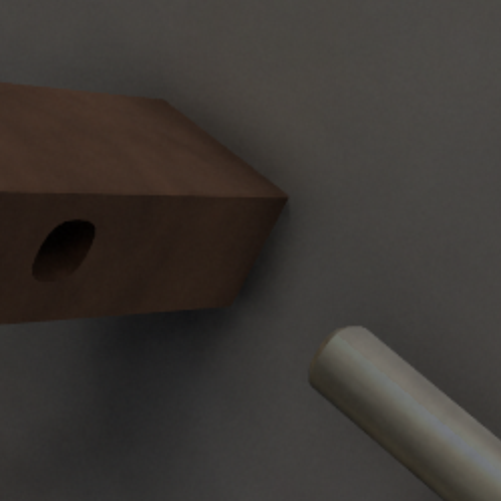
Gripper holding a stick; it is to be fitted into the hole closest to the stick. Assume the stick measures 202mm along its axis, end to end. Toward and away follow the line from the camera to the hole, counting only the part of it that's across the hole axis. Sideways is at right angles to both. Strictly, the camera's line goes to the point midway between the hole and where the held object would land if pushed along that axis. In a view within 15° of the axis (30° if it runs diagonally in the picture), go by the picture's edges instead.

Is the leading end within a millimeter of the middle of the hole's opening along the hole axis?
No
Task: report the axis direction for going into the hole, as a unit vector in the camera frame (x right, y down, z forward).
[-0.67, -0.54, 0.52]
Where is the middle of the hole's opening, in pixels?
(64, 251)
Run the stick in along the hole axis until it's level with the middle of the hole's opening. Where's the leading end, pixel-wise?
(123, 178)
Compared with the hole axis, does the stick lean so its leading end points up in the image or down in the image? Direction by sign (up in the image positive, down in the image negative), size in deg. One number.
0
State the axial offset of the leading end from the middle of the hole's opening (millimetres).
29.1 mm
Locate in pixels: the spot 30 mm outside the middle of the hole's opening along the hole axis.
(272, 439)
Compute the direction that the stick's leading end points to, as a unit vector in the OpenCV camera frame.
[-0.66, -0.53, 0.53]
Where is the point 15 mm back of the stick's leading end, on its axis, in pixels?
(458, 456)
